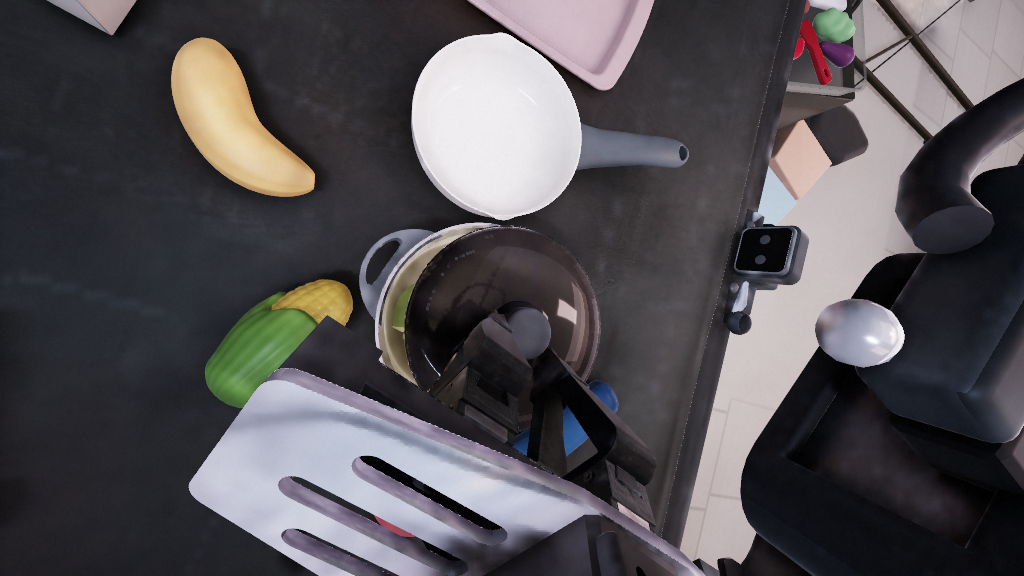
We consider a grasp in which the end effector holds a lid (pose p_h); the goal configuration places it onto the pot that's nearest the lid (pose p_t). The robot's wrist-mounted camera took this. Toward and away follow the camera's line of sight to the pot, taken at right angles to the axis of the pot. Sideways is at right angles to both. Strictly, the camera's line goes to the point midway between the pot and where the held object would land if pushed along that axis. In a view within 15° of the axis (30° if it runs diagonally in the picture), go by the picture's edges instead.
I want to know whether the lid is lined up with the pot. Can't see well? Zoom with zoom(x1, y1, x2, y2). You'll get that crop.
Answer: zoom(330, 150, 700, 520)
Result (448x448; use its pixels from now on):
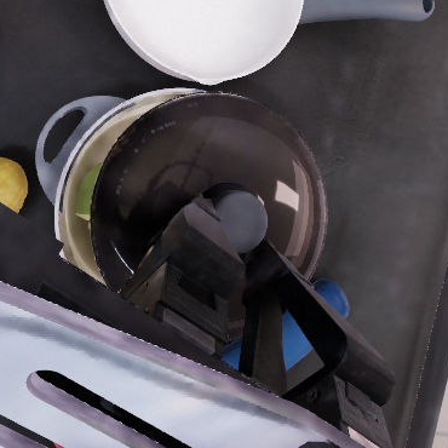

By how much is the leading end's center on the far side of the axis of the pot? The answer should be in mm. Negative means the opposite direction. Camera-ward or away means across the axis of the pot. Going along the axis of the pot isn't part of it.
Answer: 12.3

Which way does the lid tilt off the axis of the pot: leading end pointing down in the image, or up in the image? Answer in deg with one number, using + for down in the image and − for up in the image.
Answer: 2

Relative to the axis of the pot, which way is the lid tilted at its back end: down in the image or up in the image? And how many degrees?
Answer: Up, 2°

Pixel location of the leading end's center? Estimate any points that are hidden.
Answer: (215, 215)

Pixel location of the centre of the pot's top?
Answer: (187, 213)

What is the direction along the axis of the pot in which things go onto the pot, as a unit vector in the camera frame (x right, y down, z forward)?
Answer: [-0.34, -0.01, 0.94]

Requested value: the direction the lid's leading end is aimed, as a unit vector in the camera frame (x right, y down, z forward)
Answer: [-0.35, 0.02, 0.94]

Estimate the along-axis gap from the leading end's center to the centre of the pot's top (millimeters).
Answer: 3.6 mm

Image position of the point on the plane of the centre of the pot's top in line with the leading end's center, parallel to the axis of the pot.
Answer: (213, 214)

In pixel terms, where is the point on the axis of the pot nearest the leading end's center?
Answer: (189, 214)

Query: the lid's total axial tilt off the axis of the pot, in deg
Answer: 2°
